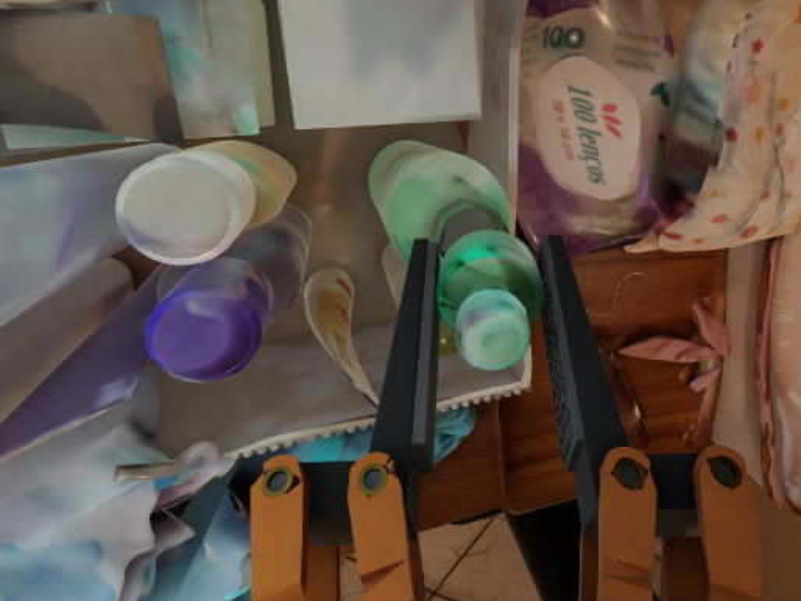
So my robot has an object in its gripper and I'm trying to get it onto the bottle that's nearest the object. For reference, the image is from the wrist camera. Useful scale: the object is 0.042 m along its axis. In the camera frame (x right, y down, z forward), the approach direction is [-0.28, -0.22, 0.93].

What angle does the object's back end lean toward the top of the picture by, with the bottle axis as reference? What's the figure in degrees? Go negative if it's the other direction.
-3
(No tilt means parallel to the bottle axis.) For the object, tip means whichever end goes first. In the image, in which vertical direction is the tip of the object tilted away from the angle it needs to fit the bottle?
Up
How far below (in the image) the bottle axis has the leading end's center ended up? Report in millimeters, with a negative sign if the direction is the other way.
8.6
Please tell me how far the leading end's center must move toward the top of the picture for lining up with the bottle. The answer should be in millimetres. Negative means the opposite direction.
8.6
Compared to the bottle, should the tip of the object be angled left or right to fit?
Left.
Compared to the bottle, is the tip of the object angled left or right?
Right.
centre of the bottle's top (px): [475, 241]
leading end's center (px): [488, 276]
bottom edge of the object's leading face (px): [488, 320]
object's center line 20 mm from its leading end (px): [490, 302]
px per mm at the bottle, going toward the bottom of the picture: 2.6
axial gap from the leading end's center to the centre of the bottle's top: 13.7 mm
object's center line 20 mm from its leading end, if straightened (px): [509, 297]
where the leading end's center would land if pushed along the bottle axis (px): [476, 264]
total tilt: 17 degrees
